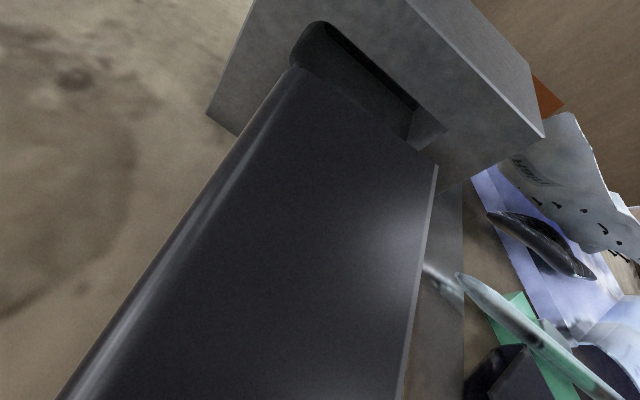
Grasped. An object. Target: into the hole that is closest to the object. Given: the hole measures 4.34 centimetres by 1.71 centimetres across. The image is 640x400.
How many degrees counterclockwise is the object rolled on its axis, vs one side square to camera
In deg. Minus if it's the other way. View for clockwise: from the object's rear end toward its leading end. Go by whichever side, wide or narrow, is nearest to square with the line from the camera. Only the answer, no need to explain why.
-17
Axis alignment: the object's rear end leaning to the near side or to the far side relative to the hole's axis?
Far side
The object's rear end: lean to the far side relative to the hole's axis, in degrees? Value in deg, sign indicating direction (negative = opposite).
5
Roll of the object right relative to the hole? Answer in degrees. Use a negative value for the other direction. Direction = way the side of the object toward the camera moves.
-3
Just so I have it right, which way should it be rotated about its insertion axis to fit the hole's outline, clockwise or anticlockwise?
Clockwise
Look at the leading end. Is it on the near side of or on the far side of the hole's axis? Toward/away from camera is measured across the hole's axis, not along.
Far side
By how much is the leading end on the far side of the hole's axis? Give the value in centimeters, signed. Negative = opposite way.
0.36
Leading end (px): (351, 134)
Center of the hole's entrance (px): (364, 97)
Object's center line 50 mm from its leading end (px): (267, 340)
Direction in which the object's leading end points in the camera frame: [0.32, -0.77, 0.56]
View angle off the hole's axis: 31 deg
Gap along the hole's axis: 1.18 cm
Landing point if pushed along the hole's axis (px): (362, 109)
